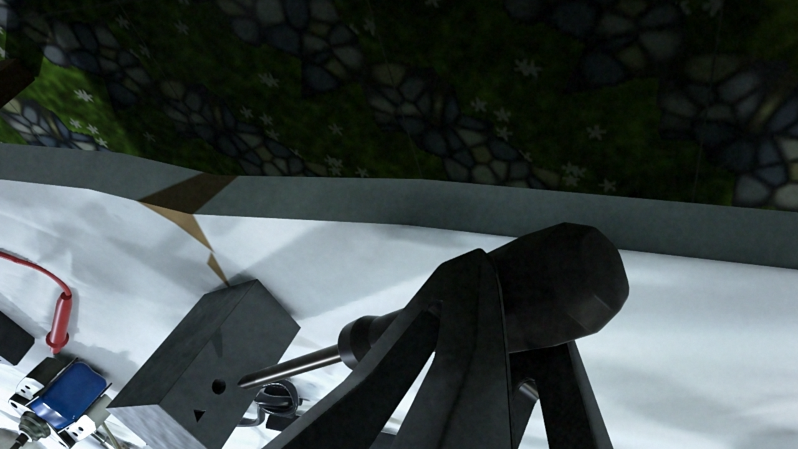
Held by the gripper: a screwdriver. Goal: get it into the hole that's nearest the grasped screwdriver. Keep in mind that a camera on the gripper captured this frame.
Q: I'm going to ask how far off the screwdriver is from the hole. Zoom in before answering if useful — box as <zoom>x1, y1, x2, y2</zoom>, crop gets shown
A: <zoom>180, 329, 300, 449</zoom>
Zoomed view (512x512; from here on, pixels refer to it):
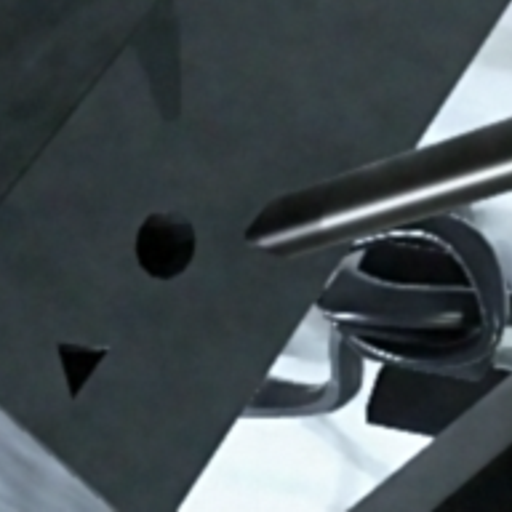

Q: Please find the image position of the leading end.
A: (253, 236)

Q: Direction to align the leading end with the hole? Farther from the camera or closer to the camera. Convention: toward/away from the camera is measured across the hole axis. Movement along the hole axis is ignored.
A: closer

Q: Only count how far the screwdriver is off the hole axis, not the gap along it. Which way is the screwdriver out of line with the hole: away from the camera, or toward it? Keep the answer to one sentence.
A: It is out of line away from the camera.

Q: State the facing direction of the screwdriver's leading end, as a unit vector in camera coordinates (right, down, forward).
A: [-0.64, 0.34, 0.69]

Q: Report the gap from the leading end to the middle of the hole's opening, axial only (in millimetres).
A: 11.0

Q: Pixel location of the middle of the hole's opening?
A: (165, 244)

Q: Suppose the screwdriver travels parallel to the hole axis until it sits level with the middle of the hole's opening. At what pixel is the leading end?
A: (187, 243)

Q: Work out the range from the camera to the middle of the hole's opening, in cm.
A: 24.9 cm

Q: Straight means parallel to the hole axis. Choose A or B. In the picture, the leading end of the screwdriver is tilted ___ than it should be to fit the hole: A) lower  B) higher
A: A

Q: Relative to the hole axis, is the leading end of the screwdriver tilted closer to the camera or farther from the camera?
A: farther

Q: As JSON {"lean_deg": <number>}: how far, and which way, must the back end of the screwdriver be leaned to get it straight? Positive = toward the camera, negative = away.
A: {"lean_deg": -9}

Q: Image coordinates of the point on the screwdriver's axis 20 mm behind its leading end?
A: (355, 203)
